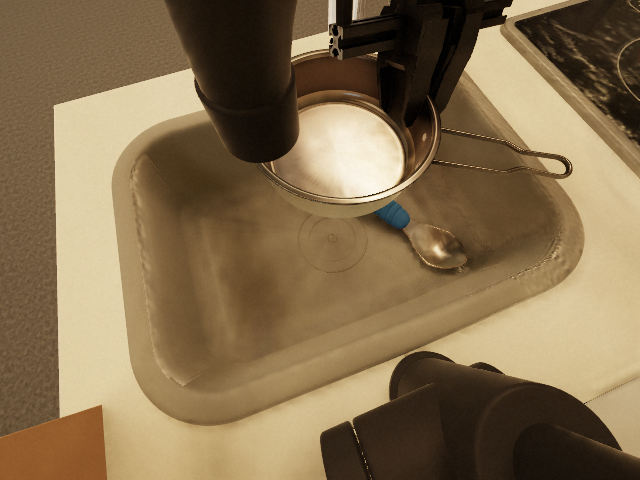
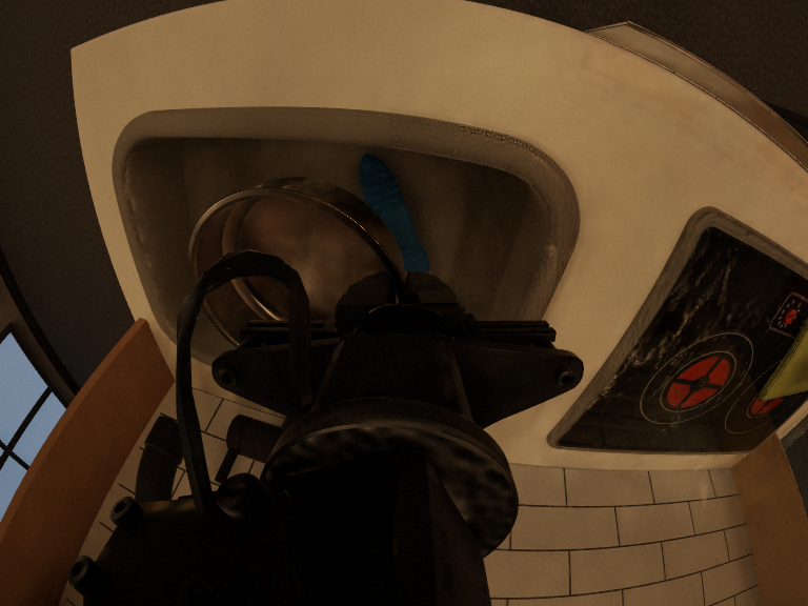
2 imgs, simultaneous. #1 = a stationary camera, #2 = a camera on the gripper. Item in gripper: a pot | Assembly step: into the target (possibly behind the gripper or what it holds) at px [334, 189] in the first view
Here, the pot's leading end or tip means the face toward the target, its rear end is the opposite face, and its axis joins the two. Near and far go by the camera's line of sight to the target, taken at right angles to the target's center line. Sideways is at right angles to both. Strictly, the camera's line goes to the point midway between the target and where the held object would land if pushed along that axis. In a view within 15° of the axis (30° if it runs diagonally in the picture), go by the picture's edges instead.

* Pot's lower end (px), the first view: [337, 154]
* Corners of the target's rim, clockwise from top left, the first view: [119, 143], [434, 49], [594, 246], [160, 432]
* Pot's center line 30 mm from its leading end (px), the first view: [341, 113]
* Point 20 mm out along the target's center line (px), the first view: [335, 168]
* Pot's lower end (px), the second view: [311, 265]
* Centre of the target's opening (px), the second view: [294, 295]
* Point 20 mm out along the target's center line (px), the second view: [277, 320]
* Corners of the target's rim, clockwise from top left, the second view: [111, 137], [575, 184], [471, 424], [174, 350]
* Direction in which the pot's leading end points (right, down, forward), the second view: [0.14, -0.62, 0.77]
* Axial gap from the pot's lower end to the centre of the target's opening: 1 mm
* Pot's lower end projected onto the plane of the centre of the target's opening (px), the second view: [312, 263]
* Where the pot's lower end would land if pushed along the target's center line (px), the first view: [337, 155]

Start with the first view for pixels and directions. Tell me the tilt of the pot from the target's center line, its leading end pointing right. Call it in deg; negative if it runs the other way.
-1

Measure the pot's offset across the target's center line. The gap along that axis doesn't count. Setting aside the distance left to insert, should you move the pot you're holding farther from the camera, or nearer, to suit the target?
Nearer

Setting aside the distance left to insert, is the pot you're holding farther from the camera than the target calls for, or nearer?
Farther
